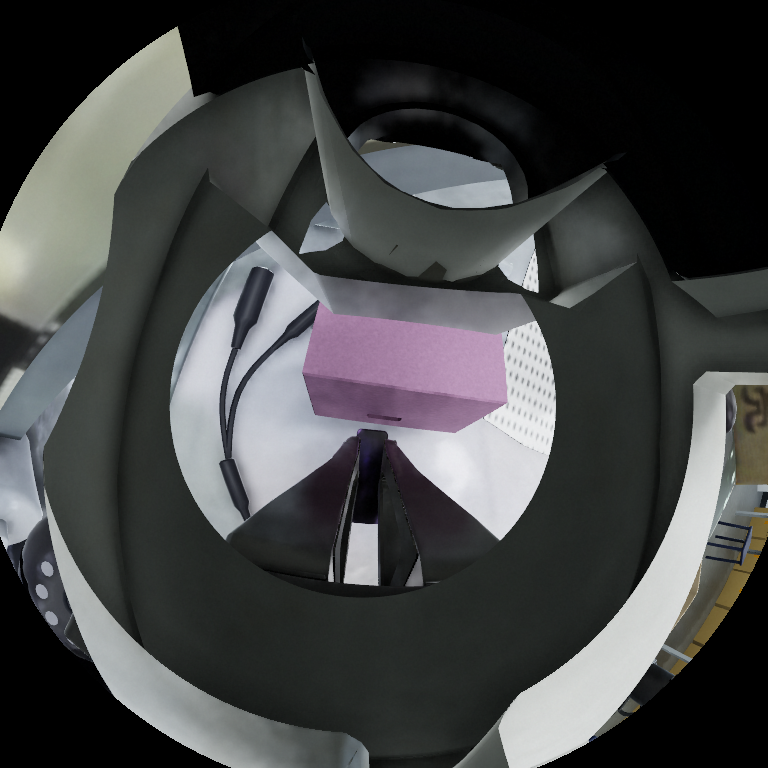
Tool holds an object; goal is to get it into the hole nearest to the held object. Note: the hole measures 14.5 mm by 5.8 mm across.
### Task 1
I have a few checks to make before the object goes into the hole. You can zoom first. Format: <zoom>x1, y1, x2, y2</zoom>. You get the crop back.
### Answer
<zoom>290, 360, 450, 520</zoom>
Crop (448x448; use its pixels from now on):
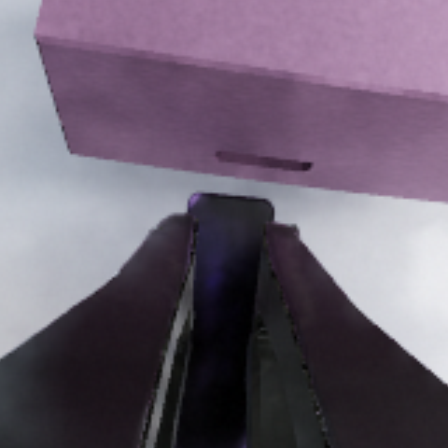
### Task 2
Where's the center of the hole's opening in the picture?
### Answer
(263, 161)
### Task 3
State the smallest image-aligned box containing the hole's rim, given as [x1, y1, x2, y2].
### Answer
[212, 149, 314, 172]
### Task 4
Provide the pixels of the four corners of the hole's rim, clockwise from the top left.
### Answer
(216, 149), (314, 163), (306, 172), (212, 160)
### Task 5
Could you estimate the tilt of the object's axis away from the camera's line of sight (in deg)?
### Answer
86
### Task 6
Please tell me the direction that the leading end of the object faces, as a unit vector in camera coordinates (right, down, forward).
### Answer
[0.09, -0.97, 0.22]
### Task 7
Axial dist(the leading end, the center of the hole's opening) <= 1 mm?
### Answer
no
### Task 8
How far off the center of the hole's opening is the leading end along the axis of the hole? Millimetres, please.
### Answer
6 mm
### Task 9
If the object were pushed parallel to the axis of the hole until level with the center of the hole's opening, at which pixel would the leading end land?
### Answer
(236, 157)
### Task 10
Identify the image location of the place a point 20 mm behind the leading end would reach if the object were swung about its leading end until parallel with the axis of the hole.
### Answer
(217, 332)
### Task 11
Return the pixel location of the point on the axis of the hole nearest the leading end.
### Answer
(259, 199)
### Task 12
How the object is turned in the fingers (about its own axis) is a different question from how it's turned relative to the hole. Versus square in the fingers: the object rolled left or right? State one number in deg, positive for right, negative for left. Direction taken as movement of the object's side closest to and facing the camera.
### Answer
1
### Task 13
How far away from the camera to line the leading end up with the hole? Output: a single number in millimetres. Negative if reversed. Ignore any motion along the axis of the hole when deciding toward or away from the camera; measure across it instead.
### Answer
1
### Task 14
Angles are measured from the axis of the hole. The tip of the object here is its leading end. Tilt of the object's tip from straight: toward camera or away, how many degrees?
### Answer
Toward, 9°
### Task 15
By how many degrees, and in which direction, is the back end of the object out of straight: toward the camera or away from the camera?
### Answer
9°, away from the camera
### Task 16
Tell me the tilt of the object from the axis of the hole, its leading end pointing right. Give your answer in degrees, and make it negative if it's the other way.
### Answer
-1
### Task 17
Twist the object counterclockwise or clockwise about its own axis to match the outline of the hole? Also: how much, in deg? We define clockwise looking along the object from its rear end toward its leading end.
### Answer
3 deg clockwise
